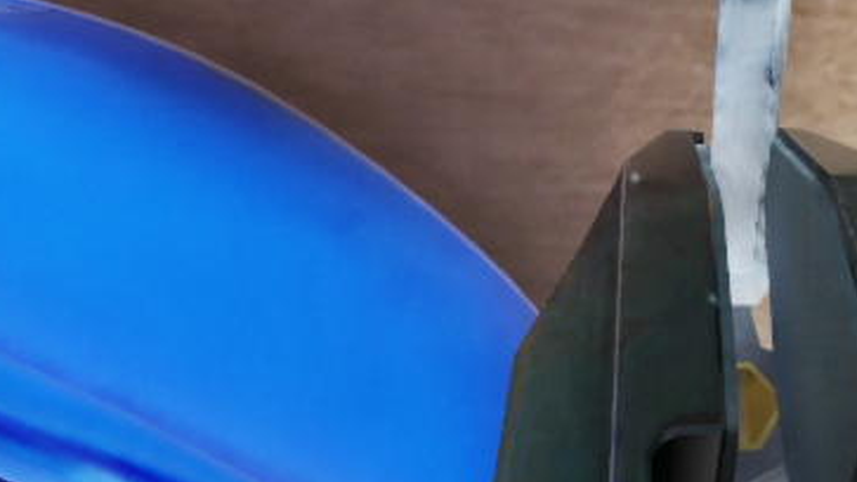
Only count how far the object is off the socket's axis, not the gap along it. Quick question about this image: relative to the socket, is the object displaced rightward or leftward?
It's displaced rightward.
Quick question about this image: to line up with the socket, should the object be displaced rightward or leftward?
It should be displaced leftward.
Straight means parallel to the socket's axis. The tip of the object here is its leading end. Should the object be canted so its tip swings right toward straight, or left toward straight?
Right
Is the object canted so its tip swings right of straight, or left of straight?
Left
